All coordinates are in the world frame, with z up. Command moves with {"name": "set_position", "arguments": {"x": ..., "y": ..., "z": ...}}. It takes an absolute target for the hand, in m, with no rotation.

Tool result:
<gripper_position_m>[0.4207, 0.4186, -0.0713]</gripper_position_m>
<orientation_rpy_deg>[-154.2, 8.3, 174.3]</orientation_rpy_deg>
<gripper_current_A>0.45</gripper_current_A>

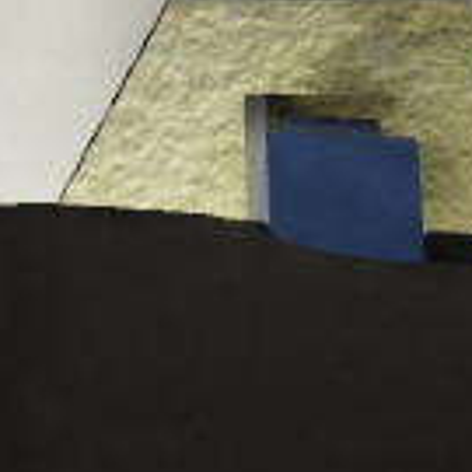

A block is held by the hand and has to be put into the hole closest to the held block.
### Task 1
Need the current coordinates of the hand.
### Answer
[0.4207, 0.4186, -0.0713]
